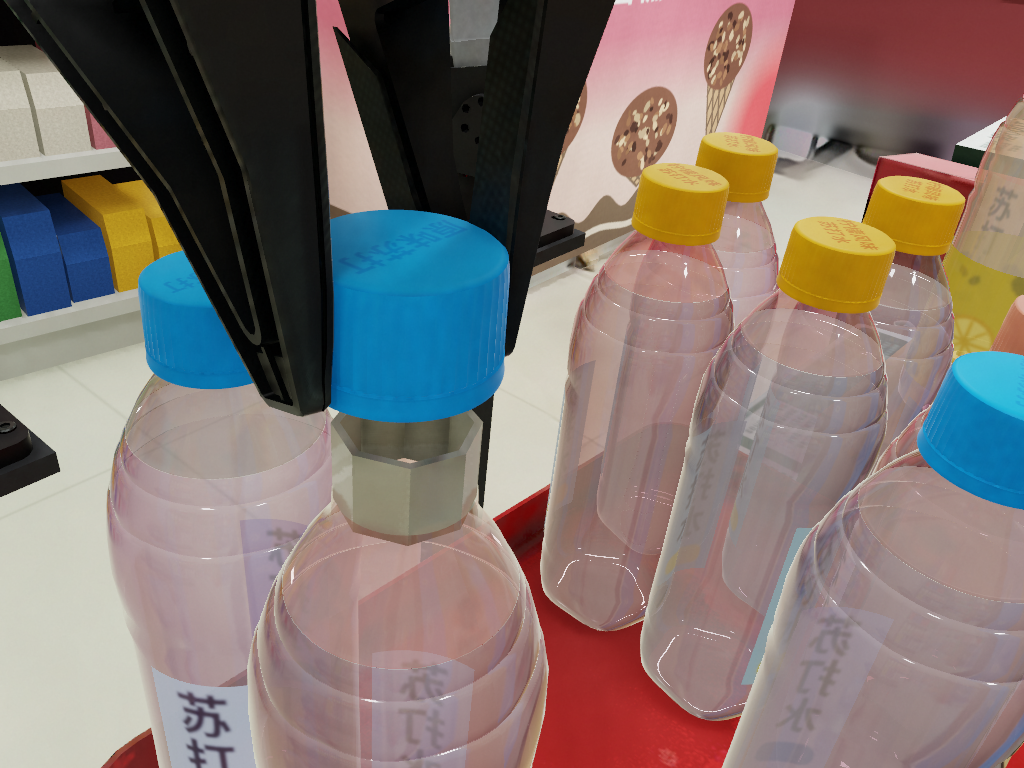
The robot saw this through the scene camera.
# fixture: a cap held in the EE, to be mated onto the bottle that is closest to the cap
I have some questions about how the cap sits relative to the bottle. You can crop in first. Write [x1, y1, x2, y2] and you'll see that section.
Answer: [220, 210, 660, 650]
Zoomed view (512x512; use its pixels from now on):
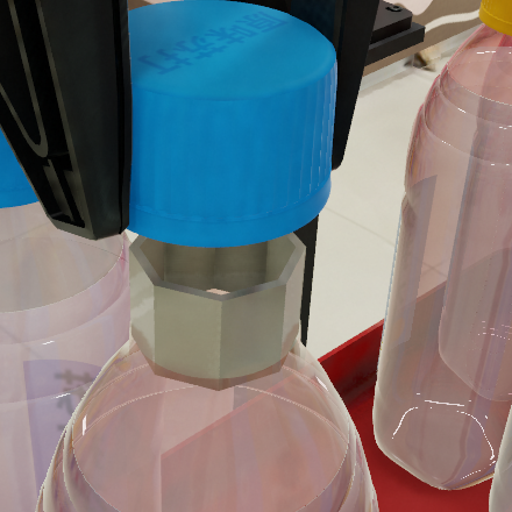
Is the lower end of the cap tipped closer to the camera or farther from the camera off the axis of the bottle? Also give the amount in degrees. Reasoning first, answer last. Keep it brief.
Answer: If it were straight, the cap would be seen about 59° from end-on
It's seen about 59° from end-on
Its top leans 59 - 59 = 0°
Answer: 0°
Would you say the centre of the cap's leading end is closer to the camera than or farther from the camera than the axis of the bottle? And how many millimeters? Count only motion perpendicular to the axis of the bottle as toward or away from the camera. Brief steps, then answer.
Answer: Lower end at (211, 179), bottle at (218, 246)
Gap along the axis ≈ 16.0 mm
Pushed straight on, it lands at (209, 277)
Its miss has a component of 31.3 px closer to the camera
Scale that way ≈ 4.1 px/mm
Offset = 31.3 / 4.1 = 7.6 mm
Answer: 7.6 mm closer
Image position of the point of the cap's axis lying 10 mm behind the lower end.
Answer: (212, 111)
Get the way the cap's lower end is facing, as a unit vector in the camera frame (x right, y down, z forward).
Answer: [-0.09, 0.85, 0.52]
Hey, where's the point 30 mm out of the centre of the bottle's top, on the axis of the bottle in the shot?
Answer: (224, 57)
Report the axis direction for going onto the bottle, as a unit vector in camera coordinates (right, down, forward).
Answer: [-0.09, 0.84, 0.53]
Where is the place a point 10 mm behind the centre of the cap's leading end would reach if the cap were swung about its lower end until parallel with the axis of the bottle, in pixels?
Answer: (213, 111)
